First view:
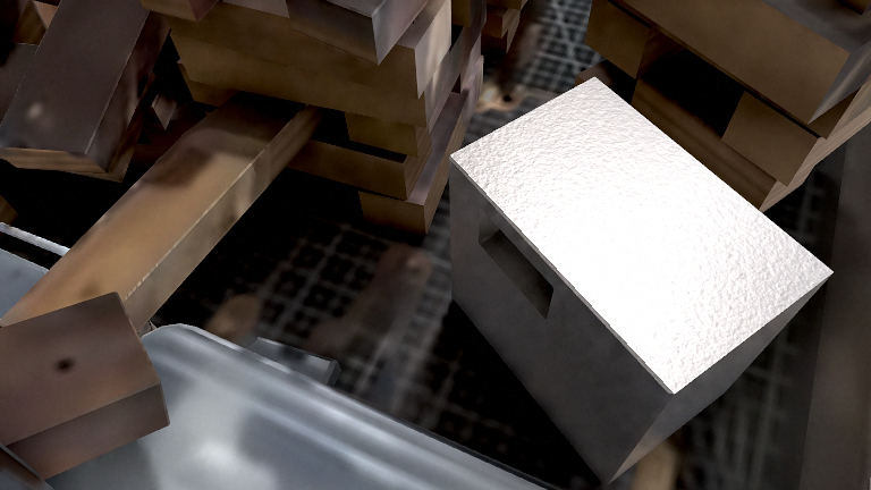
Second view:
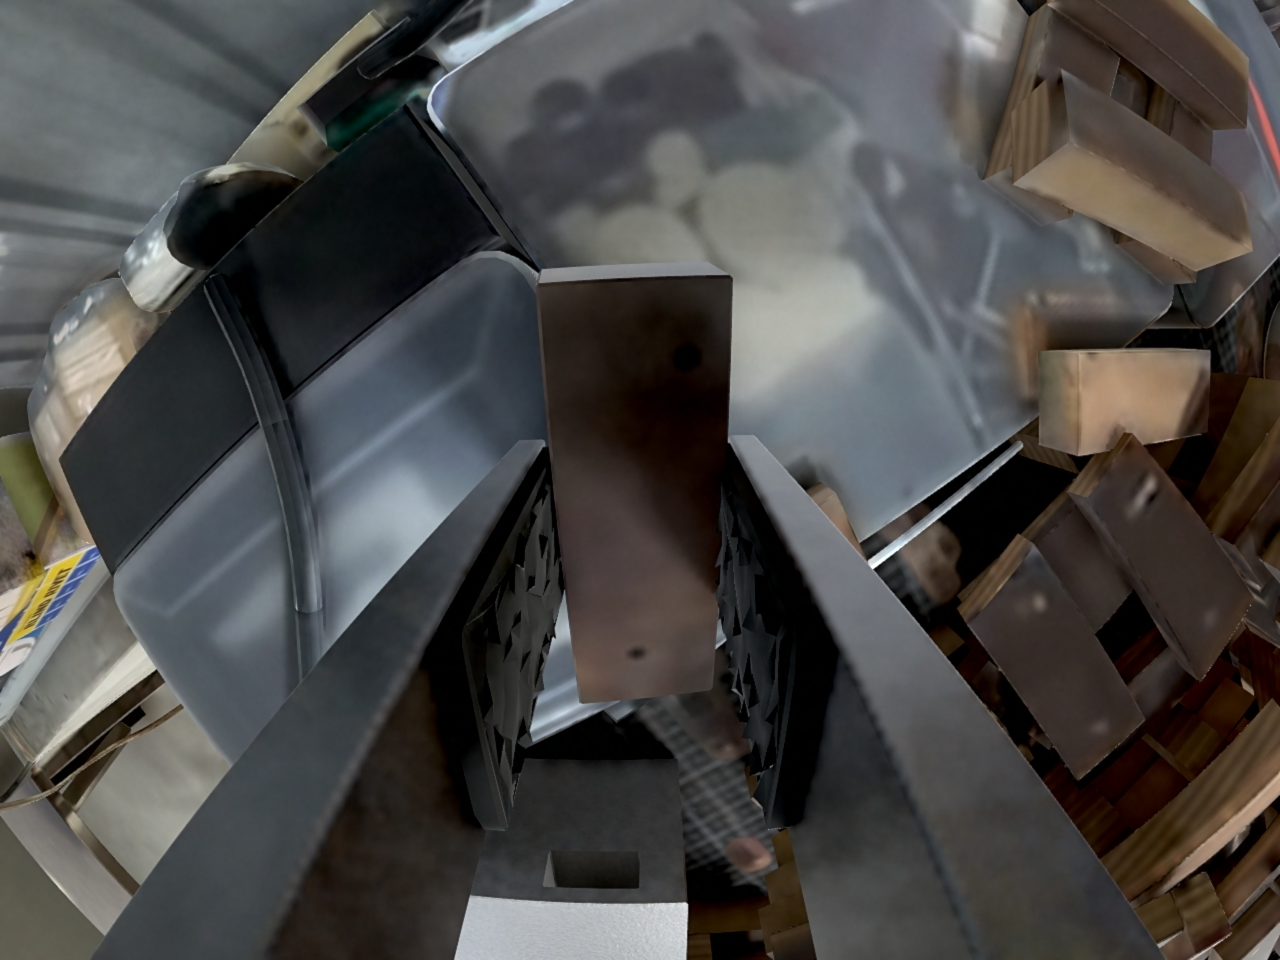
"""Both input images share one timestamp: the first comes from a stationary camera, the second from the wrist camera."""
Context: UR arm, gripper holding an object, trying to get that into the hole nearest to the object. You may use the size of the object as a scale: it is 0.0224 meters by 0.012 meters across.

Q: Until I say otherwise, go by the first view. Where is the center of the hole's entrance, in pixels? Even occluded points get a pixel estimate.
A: (513, 263)
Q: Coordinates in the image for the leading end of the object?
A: (143, 356)
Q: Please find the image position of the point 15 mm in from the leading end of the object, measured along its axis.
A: (44, 393)
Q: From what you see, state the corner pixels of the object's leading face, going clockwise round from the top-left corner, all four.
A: (116, 289), (161, 381), (171, 425), (128, 335)
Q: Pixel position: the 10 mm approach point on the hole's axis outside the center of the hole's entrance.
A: (474, 287)
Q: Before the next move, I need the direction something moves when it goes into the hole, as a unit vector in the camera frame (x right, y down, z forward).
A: [0.82, -0.48, 0.29]
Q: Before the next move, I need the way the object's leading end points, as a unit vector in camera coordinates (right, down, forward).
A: [0.80, -0.30, 0.51]
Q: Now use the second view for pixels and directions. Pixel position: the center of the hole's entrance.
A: (592, 869)
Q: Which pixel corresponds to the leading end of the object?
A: (642, 673)
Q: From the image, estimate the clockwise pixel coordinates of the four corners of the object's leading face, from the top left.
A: (576, 656), (698, 643), (712, 691), (579, 705)
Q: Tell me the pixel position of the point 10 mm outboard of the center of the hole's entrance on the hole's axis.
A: (589, 843)
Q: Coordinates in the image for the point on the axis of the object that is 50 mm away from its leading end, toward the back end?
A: (634, 399)
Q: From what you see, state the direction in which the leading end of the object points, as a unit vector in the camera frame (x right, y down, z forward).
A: [0.02, 0.88, 0.47]
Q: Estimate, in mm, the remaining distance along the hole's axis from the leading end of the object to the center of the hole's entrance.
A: 68.7 mm
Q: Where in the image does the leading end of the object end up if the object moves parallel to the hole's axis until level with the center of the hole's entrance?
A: (650, 914)
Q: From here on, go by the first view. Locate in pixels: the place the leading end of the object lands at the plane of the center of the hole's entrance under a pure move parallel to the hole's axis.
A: (472, 172)
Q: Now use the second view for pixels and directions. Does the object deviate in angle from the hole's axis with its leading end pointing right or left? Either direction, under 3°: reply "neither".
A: neither
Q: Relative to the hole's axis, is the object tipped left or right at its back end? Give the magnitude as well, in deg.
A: Left, 1°
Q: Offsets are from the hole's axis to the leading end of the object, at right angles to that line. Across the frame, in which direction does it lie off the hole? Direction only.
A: right
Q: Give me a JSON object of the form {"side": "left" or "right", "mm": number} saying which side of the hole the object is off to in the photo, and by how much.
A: {"side": "right", "mm": 13.1}
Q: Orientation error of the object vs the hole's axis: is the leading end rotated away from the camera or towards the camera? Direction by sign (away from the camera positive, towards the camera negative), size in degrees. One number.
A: 16
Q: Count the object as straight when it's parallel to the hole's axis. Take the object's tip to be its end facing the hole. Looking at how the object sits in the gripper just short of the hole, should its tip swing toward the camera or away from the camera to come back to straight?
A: Its tip should swing 16° toward the camera.
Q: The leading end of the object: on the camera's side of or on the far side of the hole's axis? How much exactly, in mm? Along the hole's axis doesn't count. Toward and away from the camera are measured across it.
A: Camera's side, 16.6 mm
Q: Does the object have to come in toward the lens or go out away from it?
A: out
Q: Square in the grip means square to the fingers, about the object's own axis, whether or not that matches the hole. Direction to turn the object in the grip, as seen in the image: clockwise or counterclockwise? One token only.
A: clockwise
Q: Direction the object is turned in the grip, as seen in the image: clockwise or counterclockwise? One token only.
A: counterclockwise
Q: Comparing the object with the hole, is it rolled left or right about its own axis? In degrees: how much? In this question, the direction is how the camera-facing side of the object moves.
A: Right, 7°
